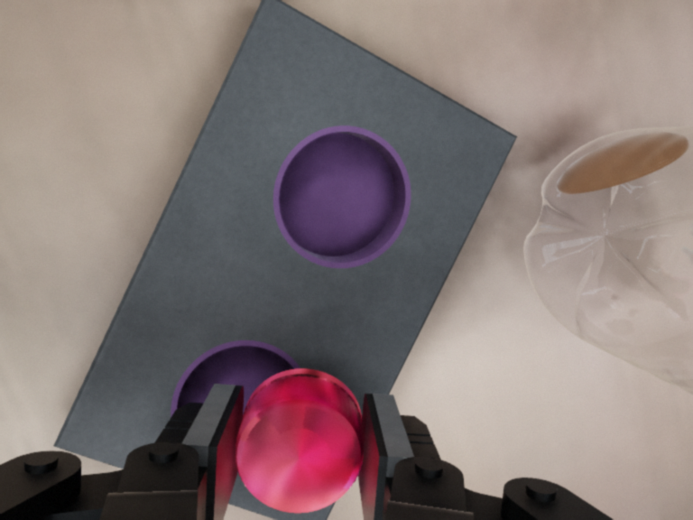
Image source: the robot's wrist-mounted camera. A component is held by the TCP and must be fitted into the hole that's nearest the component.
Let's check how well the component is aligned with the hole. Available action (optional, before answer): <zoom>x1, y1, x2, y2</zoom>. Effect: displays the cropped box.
<zoom>90, 130, 480, 520</zoom>
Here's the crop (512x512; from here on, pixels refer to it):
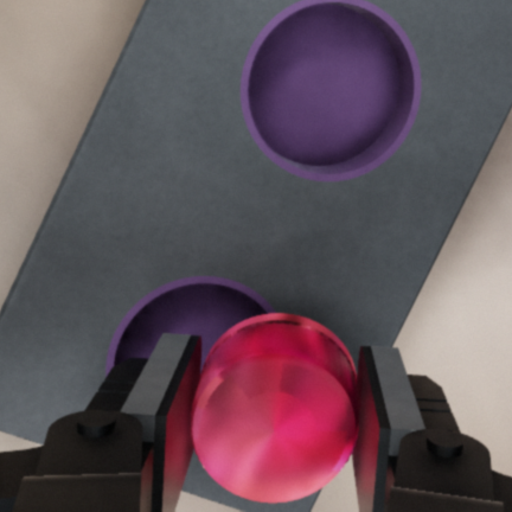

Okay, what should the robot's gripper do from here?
Tilt the component's back end 12.4° to the right, pivoting on its leading end. Shift the component 13.5 mm to the left and 5.4 mm nearer to the camera. Then push it straight in.
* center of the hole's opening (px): [199, 364]
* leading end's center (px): [278, 386]
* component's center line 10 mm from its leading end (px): [276, 412]
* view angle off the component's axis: 27.9°
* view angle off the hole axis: 22.8°
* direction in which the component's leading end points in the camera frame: [-0.02, -0.23, 0.97]
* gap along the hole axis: 8.7 mm
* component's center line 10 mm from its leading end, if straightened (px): [287, 409]
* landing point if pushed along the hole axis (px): [272, 368]
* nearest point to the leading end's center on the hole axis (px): [202, 382]
